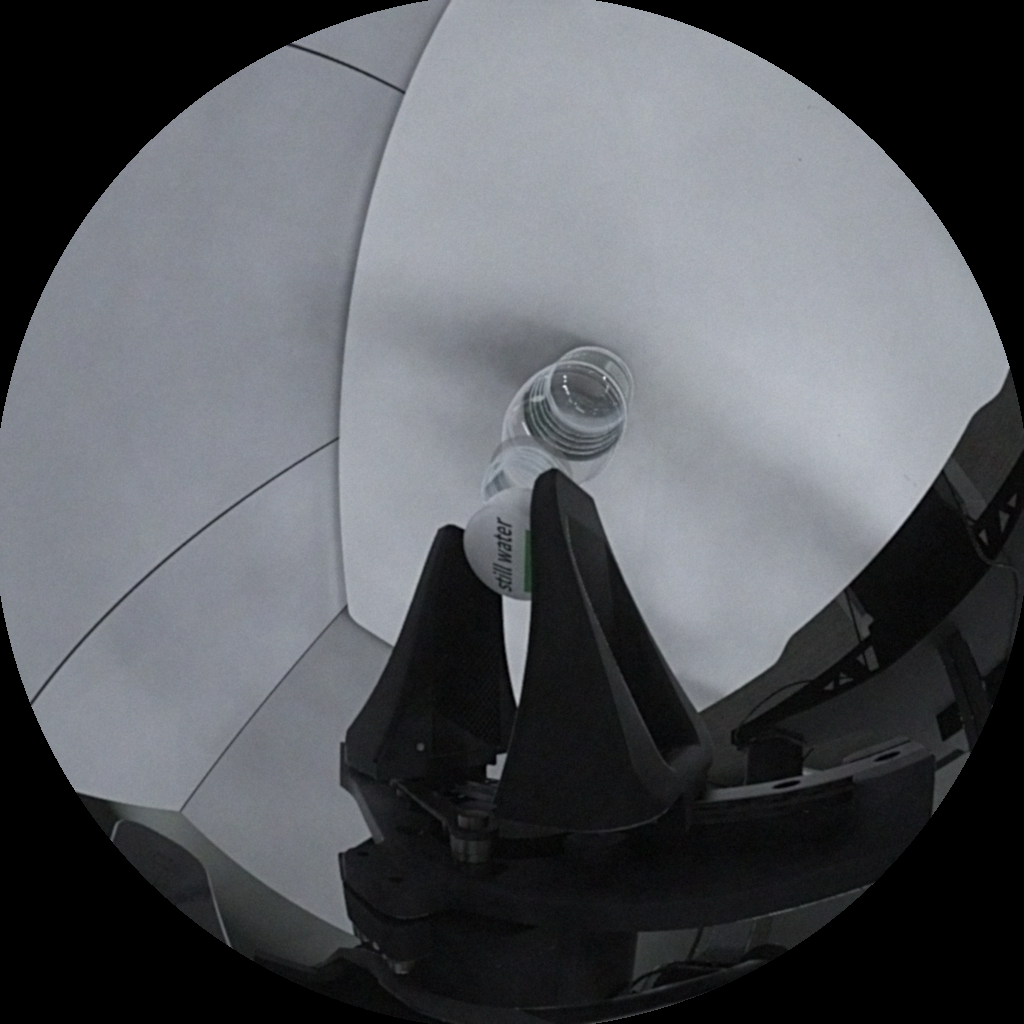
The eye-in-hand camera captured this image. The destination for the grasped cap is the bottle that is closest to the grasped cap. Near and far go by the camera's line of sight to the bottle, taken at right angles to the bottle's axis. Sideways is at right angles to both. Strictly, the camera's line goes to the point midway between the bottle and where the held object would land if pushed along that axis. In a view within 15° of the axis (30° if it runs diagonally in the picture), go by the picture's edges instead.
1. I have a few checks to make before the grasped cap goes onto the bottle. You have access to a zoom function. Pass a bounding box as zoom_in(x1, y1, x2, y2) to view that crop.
zoom_in(400, 370, 640, 610)
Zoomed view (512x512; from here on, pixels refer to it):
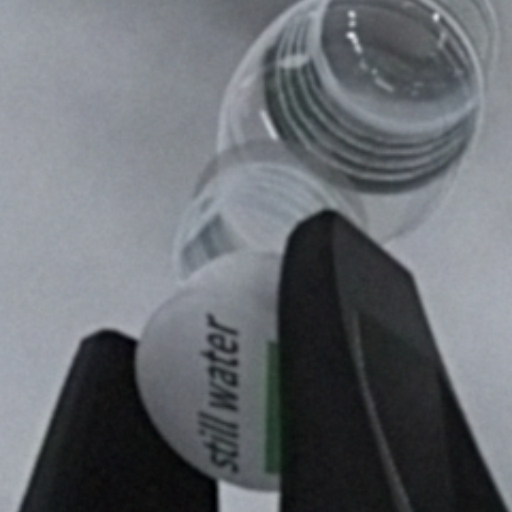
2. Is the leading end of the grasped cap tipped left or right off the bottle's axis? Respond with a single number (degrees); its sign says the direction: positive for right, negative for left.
7
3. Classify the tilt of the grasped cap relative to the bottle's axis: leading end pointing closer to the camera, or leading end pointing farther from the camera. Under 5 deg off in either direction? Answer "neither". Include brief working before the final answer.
Leading end at (273, 355)
10 mm back along its center line: (242, 392)
If it were straight, that would be at (248, 399)
The difference has a component of 2.9 px closer to the camera
At about 5.51 px/mm, that's 2.9 / 5.51 = 0.5 mm
Its tail end leans asin(0.5 / 10) = 3° that way, so its leading end points farther from the camera
=> neither
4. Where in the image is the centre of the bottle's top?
(242, 277)
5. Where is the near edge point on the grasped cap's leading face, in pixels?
(327, 273)
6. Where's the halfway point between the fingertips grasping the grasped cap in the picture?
(236, 322)
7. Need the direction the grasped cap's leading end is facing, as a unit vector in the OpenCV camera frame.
[0.43, -0.42, 0.80]
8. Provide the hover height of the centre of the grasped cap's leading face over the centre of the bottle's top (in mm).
14.1 mm
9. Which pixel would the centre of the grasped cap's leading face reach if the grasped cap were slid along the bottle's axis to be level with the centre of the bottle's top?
(302, 301)
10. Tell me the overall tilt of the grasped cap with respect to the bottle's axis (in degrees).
8 deg
